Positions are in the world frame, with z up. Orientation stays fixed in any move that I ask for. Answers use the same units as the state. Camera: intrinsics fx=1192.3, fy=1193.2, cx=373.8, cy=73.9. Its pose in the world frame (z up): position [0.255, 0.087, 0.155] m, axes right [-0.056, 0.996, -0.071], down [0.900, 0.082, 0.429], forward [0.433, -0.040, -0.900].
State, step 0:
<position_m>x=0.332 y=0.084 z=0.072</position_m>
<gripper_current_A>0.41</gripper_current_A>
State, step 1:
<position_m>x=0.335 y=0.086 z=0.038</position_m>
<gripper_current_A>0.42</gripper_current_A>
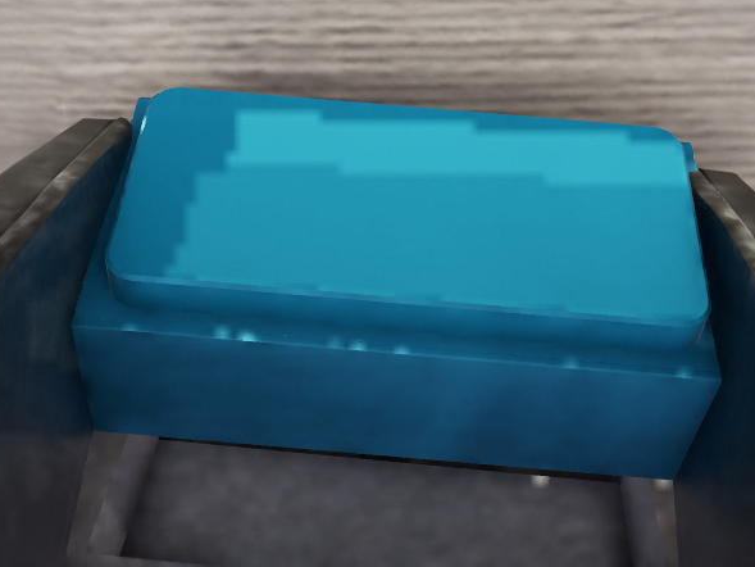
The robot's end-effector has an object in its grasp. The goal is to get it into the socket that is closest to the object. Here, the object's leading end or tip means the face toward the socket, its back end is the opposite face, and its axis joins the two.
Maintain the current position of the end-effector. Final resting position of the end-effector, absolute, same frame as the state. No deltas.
x=0.335 y=0.086 z=0.038

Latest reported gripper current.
0.42 A

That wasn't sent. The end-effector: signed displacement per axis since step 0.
x=0.003 y=0.002 z=-0.034
